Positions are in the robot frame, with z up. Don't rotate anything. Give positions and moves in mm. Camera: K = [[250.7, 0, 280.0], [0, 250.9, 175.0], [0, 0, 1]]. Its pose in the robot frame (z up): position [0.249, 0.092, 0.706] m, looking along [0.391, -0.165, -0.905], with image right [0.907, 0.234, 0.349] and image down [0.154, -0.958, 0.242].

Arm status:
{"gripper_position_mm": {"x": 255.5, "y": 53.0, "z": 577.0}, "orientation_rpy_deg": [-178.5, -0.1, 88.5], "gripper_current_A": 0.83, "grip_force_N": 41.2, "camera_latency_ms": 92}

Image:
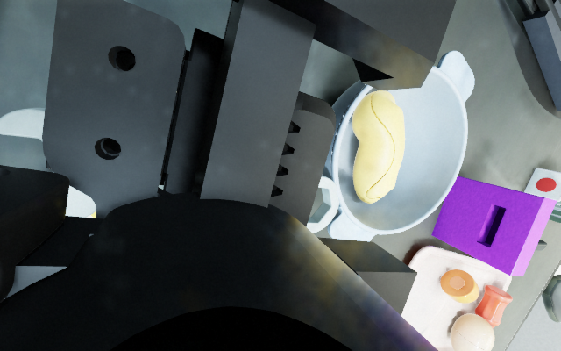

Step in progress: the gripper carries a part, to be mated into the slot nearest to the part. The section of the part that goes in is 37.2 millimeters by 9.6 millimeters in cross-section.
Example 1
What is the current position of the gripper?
{"x": 255.5, "y": 53.0, "z": 577.0}
